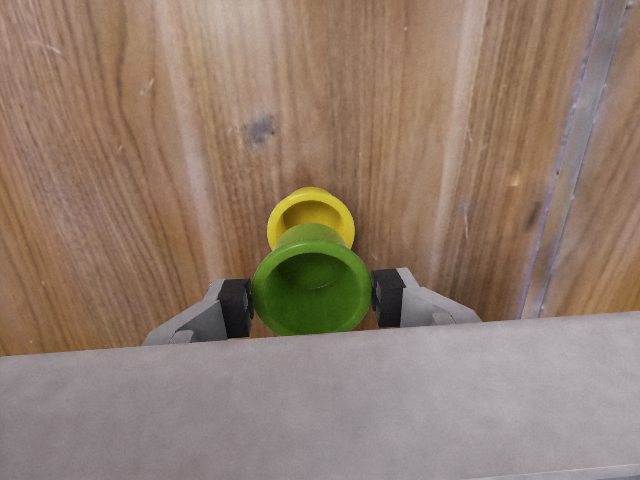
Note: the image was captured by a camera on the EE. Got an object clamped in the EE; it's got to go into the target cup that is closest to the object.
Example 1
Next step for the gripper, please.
Move the object 2.1 mm farther from the camera. Then slide it straight in.
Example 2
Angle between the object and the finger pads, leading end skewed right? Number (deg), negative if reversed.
1
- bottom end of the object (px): [310, 257]
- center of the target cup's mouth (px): [311, 234]
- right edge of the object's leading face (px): [348, 256]
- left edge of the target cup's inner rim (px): [275, 235]
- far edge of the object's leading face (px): [311, 289]
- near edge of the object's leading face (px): [310, 222]
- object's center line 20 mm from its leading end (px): [311, 276]
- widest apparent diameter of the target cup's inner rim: 71 px
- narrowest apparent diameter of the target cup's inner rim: 65 px
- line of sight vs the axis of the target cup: 23°
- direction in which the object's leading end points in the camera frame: [-0.04, -0.41, 0.91]
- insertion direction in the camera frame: [-0.03, -0.41, 0.91]
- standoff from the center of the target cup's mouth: 34.8 mm
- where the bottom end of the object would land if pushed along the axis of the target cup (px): [310, 231]
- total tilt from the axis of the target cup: 1°
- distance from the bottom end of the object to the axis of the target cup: 2.2 mm
